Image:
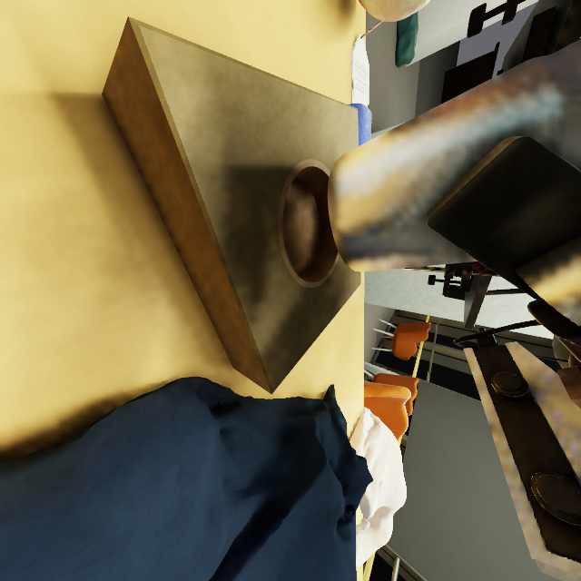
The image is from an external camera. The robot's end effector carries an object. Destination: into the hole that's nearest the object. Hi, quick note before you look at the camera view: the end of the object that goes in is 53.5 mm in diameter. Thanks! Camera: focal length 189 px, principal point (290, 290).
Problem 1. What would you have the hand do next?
Tilt the object's back end 11° toward the bottom of the picture and 6° nearer to the camera, pivoting on its leading end. Move the object 3.5 mm toward the bottom of the picture and 6.1 mm nearer to the camera. Then slide it straight in.
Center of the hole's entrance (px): (318, 229)
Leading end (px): (345, 220)
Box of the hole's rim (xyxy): [282, 166, 341, 282]
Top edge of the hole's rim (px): (317, 167)
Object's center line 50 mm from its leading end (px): (488, 180)
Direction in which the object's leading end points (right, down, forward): [-0.82, 0.06, 0.58]
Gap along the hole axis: 12.2 mm
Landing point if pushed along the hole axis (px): (324, 221)
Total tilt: 13°
